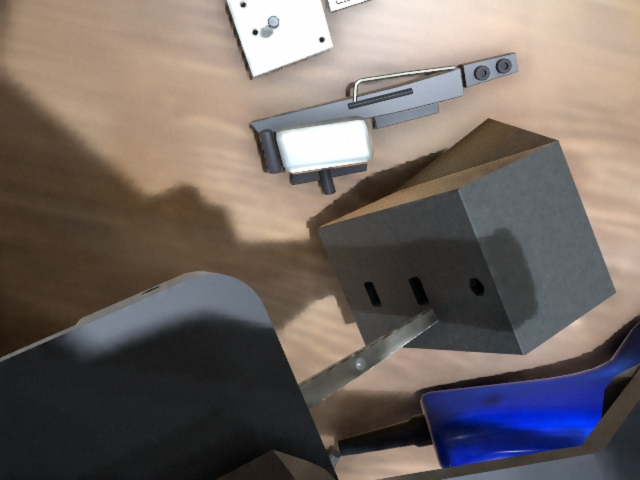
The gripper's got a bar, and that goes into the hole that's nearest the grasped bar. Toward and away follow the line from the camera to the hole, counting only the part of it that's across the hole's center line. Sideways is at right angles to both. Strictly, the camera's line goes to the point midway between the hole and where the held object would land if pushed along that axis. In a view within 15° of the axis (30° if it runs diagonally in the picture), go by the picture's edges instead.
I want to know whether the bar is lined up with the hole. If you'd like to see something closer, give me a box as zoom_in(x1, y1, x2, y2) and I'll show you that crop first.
zoom_in(340, 250, 490, 400)
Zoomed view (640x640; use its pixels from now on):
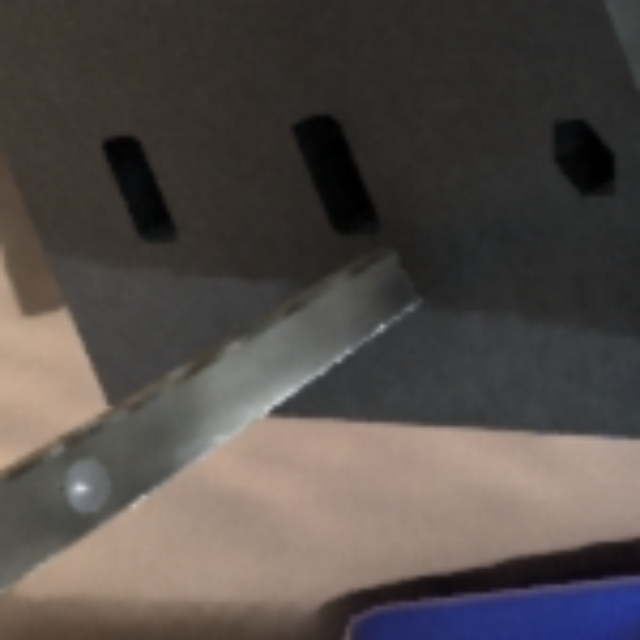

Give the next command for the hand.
Move the bar 8.8 mm up in the image and 2.9 mm away from the camera. Then push it straight in.

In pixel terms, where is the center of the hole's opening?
(335, 175)

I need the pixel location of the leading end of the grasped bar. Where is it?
(403, 272)

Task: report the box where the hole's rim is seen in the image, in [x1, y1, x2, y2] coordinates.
[287, 113, 384, 236]

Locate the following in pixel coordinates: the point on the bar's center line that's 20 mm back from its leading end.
(205, 395)

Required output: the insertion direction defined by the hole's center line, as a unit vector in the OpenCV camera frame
[0.81, -0.38, 0.46]

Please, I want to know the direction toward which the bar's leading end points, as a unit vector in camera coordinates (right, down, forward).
[0.79, -0.39, 0.47]

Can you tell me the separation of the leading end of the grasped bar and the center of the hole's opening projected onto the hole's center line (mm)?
1.0

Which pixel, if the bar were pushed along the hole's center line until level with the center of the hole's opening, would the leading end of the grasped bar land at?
(413, 266)
